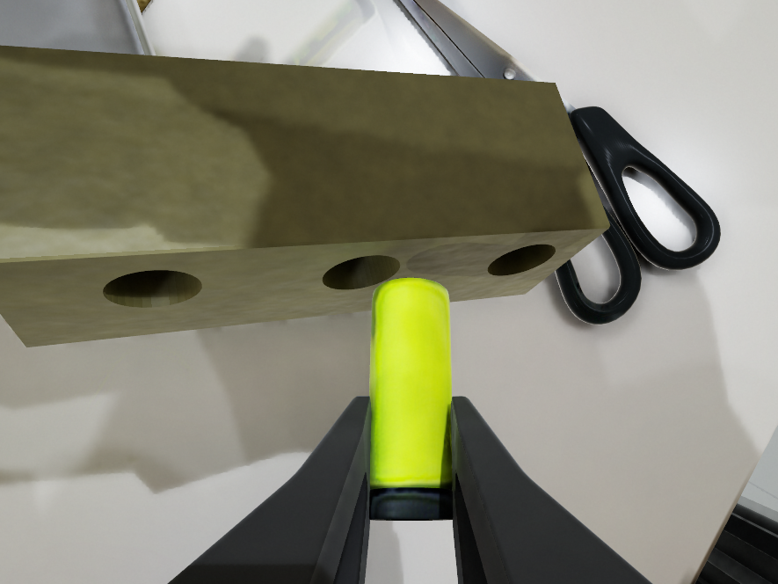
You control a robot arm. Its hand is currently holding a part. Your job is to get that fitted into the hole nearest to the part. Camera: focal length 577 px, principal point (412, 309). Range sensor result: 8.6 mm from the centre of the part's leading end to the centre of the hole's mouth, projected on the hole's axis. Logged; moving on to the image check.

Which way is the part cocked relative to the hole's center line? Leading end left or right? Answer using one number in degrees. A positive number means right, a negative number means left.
13
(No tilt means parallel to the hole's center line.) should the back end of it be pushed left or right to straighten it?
right
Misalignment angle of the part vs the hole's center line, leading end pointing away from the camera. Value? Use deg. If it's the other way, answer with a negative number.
3
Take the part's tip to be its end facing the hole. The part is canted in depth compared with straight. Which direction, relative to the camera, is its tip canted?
Away from the camera
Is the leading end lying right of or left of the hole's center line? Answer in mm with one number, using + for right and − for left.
10.0
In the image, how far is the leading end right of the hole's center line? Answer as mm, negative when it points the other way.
10.0
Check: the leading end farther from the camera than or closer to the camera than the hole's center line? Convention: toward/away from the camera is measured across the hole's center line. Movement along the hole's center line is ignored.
closer
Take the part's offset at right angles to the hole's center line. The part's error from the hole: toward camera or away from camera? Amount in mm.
Toward camera, 4.1 mm.
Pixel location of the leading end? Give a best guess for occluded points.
(410, 291)
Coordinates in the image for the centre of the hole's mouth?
(361, 273)
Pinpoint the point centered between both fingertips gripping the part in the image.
(411, 419)
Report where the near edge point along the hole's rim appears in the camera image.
(356, 257)
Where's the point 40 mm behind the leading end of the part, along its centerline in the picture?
(410, 476)
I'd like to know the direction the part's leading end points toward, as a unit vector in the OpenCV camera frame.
[0.00, -0.93, 0.36]
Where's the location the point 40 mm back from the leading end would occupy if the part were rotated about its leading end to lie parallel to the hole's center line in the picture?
(456, 471)
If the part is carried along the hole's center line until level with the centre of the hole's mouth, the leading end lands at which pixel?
(401, 256)
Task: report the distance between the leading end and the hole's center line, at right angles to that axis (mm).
10.8 mm
